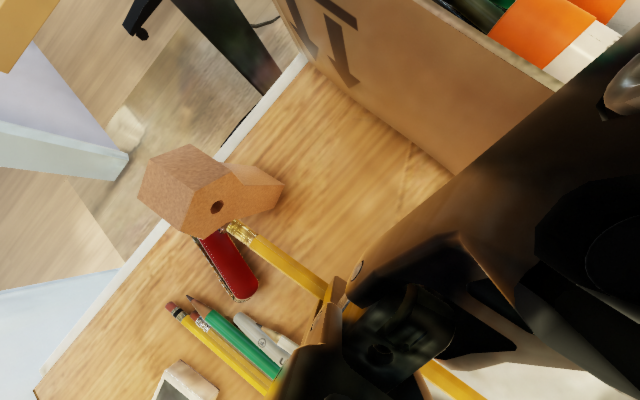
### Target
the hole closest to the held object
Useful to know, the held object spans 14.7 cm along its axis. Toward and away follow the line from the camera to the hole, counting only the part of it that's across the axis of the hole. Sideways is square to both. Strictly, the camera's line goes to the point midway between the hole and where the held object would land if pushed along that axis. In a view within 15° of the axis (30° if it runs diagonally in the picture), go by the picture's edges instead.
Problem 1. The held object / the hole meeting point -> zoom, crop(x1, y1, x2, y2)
crop(170, 150, 310, 290)
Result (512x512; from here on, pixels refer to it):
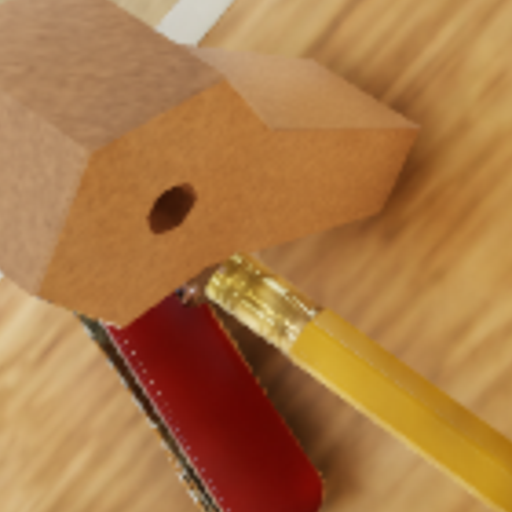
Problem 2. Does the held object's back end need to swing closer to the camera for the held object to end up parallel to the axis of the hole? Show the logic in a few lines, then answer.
Leading end at (227, 273)
30 mm back along its center line: (415, 411)
If it were straight, that would be at (412, 407)
The difference has a component of 5.4 px farther from the camera
At about 1.85 px/mm, that's 5.4 / 1.85 = 2.9 mm
Its back end leans asin(2.9 / 30) = 6° that way, so its leading end points closer to the camera
Final answer: Yes
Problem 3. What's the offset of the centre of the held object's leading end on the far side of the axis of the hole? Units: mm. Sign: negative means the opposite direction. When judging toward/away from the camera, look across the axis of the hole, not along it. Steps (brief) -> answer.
Leading end at (227, 273), hole at (172, 208)
Gap along the axis ≈ 16.1 mm
Pushed straight in, it lands at (137, 208)
Its miss has a component of 26.9 px closer to the camera
Scale that way ≈ 4.25 px/mm
Offset = 26.9 / 4.25 = 6.3 mm
Final answer: -6.3
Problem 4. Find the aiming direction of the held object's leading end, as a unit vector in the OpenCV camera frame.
[-0.82, -0.55, 0.15]
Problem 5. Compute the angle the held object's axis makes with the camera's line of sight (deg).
68 deg
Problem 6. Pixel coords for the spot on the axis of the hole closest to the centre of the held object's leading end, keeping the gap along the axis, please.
(258, 270)
